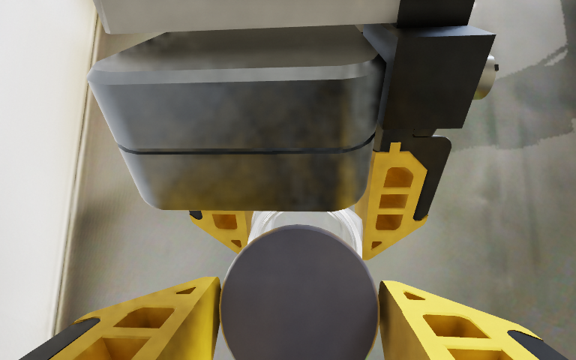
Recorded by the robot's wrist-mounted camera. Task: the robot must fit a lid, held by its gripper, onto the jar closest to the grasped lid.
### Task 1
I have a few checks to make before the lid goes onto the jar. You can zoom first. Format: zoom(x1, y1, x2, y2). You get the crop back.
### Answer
zoom(160, 70, 450, 360)
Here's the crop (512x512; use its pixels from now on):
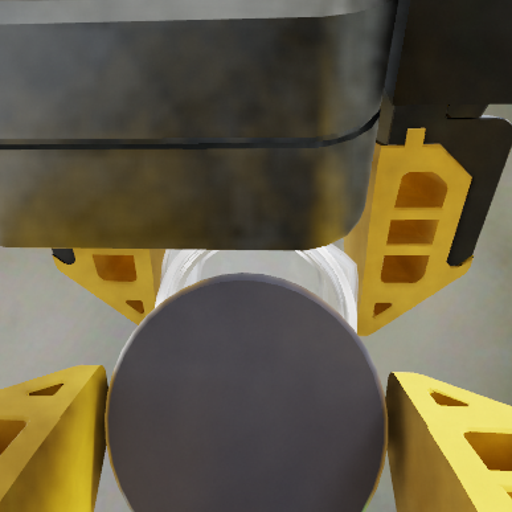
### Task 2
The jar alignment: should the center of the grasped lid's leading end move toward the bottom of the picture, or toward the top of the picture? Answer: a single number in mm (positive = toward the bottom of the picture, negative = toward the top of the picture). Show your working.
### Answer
Leading end at (245, 406), jar at (254, 319)
Gap along the axis ≈ 9.7 mm
Pushed straight on, it lands at (246, 393)
Its miss has a component of 74.0 px toward the bottom of the picture
Scale that way ≈ 4.91 px/mm
Offset = 74.0 / 4.91 = 15.1 mm
So: -15.1
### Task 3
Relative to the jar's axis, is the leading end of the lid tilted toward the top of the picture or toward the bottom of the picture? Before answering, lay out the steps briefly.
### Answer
Leading end at (245, 406)
10 mm back along its center line: (243, 419)
If it were straight, that would be at (243, 423)
The difference has a component of 3.4 px toward the top of the picture
At about 6.23 px/mm, that's 3.4 / 6.23 = 0.5 mm
Its tail end leans asin(0.5 / 10) = 3° that way, so its leading end points toward the bottom of the picture
So: Down
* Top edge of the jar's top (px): (253, 217)
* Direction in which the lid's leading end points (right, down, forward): [0.07, 0.20, 0.98]
